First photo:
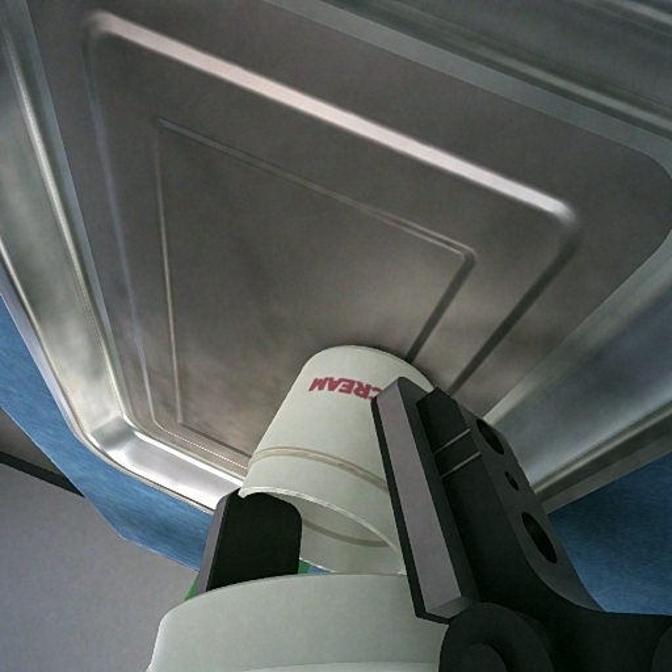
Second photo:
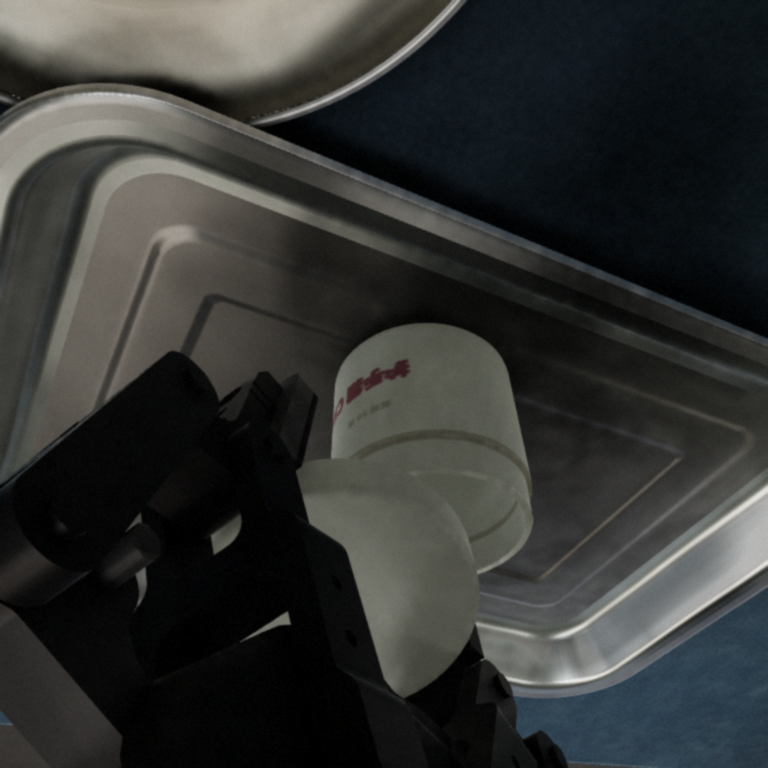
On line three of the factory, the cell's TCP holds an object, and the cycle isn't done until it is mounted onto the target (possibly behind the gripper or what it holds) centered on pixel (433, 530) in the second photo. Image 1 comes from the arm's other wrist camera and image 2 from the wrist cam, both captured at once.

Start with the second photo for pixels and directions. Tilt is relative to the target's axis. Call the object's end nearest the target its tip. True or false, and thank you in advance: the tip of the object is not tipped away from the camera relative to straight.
False

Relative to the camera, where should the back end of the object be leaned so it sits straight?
Away from the camera

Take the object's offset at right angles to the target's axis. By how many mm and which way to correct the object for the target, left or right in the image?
20.3 mm right

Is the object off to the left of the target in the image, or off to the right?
It's off to the left.

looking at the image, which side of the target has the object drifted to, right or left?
left

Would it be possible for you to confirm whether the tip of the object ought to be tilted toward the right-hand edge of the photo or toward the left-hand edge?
It ought to be tilted toward the right-hand edge.

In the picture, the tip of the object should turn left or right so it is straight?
right

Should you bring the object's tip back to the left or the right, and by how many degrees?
The right, 2°

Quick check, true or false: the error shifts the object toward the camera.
True

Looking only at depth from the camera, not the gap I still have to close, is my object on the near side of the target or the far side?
It's on the near side.

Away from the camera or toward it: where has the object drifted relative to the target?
Toward it
